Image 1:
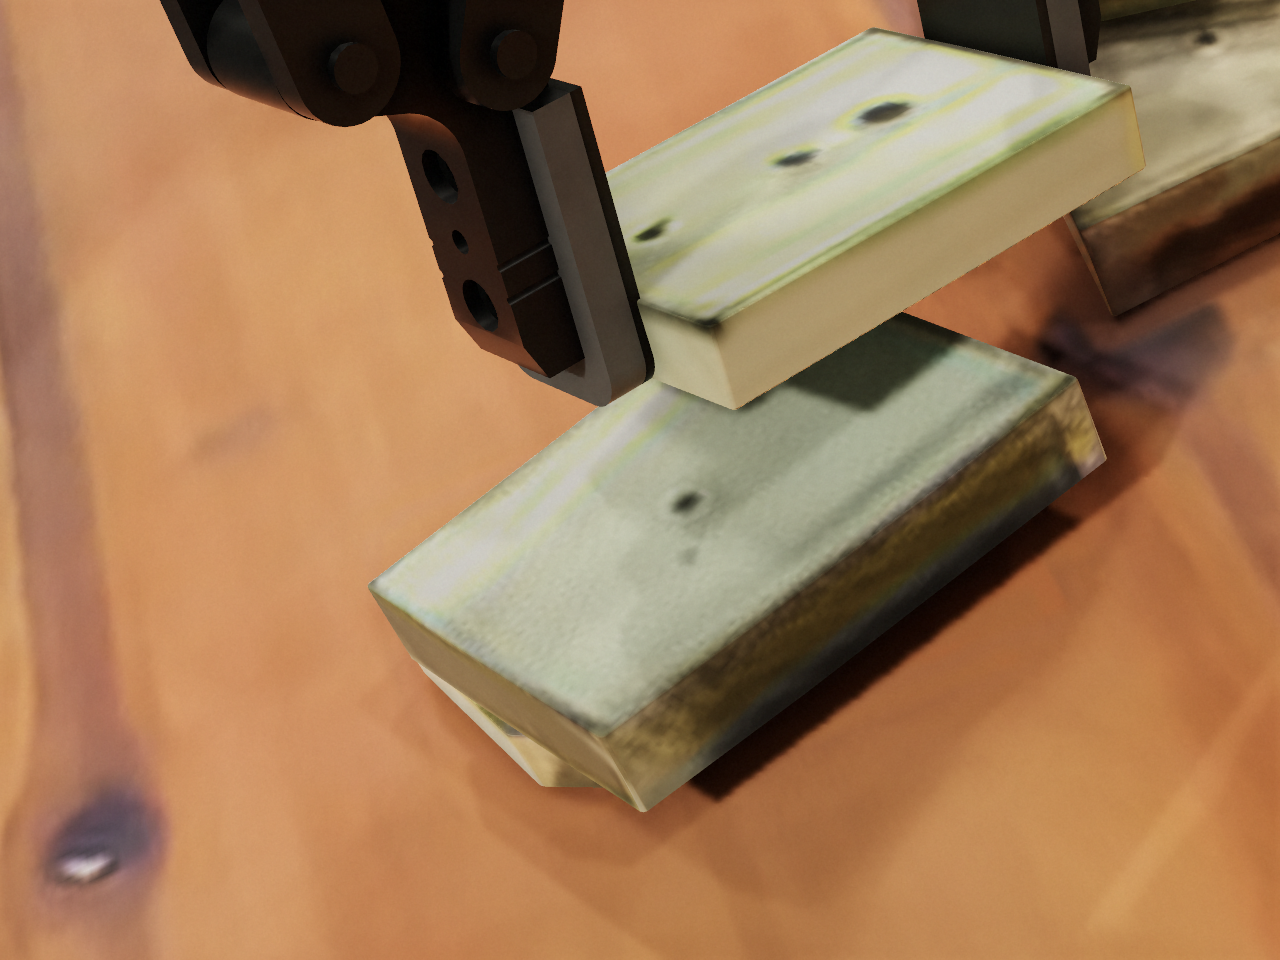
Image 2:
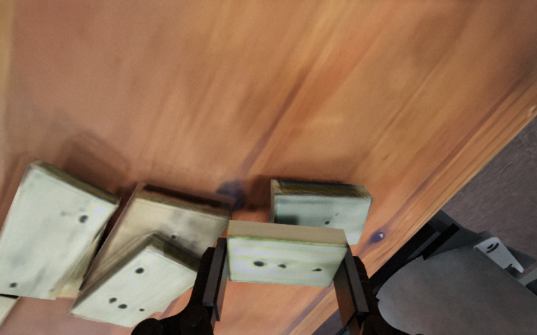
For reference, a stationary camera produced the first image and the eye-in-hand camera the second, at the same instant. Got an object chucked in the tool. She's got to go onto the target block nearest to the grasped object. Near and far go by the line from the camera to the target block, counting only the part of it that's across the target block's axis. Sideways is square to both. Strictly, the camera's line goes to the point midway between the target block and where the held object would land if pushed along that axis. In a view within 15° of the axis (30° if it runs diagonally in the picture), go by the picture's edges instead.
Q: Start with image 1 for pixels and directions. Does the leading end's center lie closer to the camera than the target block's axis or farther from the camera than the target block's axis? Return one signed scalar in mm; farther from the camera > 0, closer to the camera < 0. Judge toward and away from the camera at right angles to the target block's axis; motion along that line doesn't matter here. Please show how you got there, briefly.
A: Image 1: leading end at (822, 242), target block at (711, 483)
Image 2: leading end at (282, 248), target block at (322, 222)
Let g be the gap along the axis, d the offset away from image 1's camera, and s the offset to the right in image 1
s ≈ 23.8 mm
In image 1 it looks 20.4 mm out along the axis: 0.75 g + 0.66 d - 0.03 s = 20.4
In image 2 it looks -29.0 mm across the axis (right is positive): -0.85 d - 0.52 s = -29.0
Solving: g = 10.9 mm, d = 19.6 mm
So: 19.6
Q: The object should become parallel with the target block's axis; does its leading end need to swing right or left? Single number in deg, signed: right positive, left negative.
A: 8
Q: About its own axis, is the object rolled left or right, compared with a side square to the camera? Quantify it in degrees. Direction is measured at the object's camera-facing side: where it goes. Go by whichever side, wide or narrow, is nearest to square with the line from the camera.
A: 35° right
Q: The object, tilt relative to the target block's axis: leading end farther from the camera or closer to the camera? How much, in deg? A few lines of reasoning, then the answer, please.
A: Leading end at (822, 242)
10 mm back along its center line: (804, 168)
If it were straight, that would be at (797, 180)
The difference has a component of 10.5 px farther from the camera
At about 5.03 px/mm, that's 10.5 / 5.03 = 2.1 mm
Its rear end leans asin(2.1 / 10) = 12° that way, so its leading end points closer to the camera
So: 12° closer
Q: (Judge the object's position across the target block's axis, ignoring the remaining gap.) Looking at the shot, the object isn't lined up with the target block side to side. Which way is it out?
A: Right
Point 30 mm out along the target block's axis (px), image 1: (623, 301)
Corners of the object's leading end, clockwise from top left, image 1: (501, 318), (891, 100), (1152, 164), (737, 416)
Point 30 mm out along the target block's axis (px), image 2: (343, 261)
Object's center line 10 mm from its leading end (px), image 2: (282, 263)
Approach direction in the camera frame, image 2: [-0.20, -0.51, 0.84]
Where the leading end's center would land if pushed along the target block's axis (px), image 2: (277, 234)
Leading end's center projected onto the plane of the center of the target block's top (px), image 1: (849, 308)
